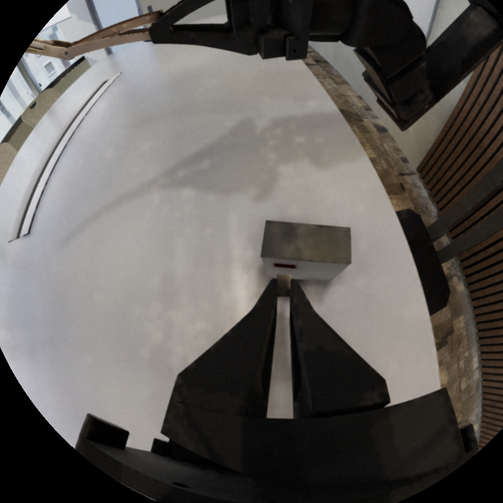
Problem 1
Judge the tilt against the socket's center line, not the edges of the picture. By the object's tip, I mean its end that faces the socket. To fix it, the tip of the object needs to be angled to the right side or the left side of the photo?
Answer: It needs to be angled to the right side.

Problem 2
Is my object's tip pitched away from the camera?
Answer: No.

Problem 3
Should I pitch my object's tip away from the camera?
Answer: Yes.
